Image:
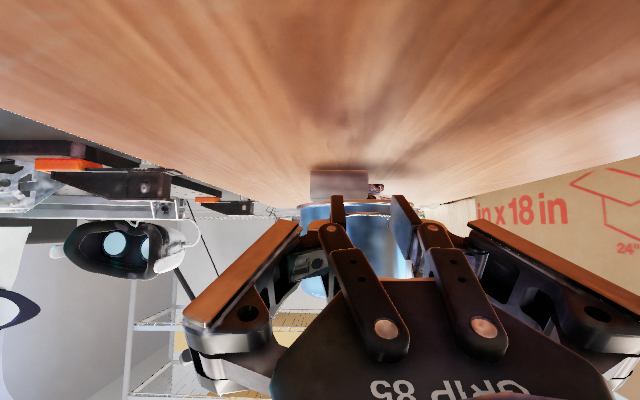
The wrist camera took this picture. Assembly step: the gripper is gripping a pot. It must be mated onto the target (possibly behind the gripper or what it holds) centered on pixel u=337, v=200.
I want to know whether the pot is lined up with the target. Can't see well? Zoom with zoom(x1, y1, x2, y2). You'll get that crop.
zoom(280, 170, 450, 340)
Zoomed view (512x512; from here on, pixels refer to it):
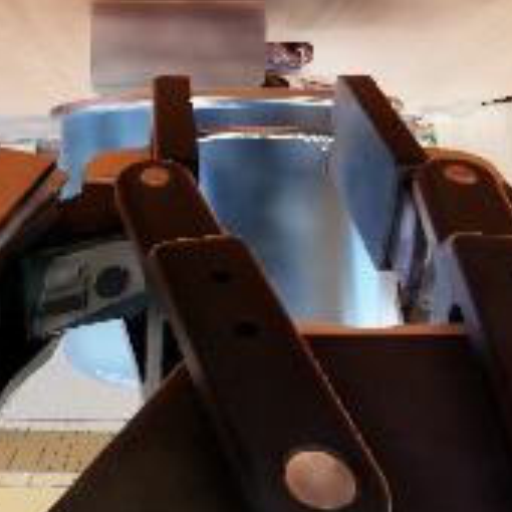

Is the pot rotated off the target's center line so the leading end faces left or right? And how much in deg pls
Left, 1°
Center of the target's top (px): [173, 91]
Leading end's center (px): [221, 108]
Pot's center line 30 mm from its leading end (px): [224, 216]
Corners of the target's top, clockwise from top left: [88, 85], [266, 85], [247, 96], [91, 96]
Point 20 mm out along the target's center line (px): [173, 161]
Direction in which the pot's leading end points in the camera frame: [-0.01, -0.99, 0.12]
